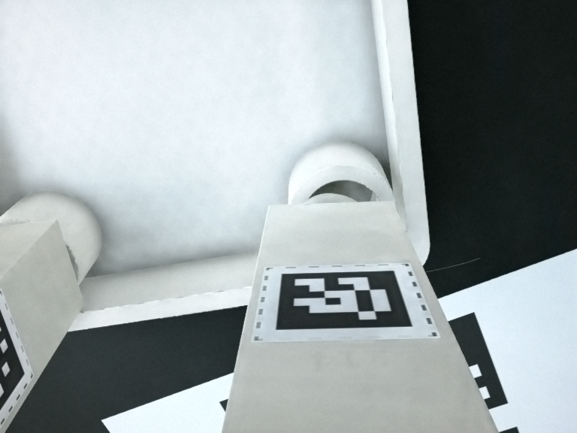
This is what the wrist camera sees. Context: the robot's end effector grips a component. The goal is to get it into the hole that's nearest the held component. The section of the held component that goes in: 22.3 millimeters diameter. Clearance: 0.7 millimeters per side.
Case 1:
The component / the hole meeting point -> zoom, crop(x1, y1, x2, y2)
crop(90, 93, 430, 433)
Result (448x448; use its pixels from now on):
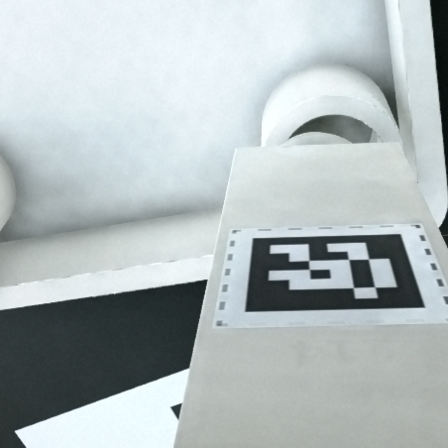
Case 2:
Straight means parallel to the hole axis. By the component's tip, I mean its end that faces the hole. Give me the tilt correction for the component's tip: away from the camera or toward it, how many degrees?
Toward the camera, 5°
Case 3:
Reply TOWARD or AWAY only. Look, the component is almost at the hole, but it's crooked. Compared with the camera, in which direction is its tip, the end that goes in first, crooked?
AWAY
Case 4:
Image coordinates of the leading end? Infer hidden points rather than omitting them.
[314, 174]
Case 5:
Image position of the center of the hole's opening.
[332, 165]
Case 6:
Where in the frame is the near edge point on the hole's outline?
[325, 115]
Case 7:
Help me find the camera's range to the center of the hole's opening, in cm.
17.5 cm
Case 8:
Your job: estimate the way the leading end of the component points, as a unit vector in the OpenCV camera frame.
[0.03, -0.32, 0.95]
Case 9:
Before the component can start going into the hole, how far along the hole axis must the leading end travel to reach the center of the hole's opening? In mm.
4.3 mm
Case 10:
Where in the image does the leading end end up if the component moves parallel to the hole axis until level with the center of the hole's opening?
[313, 166]
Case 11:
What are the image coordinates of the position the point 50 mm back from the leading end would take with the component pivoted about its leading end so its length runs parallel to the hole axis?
[330, 300]
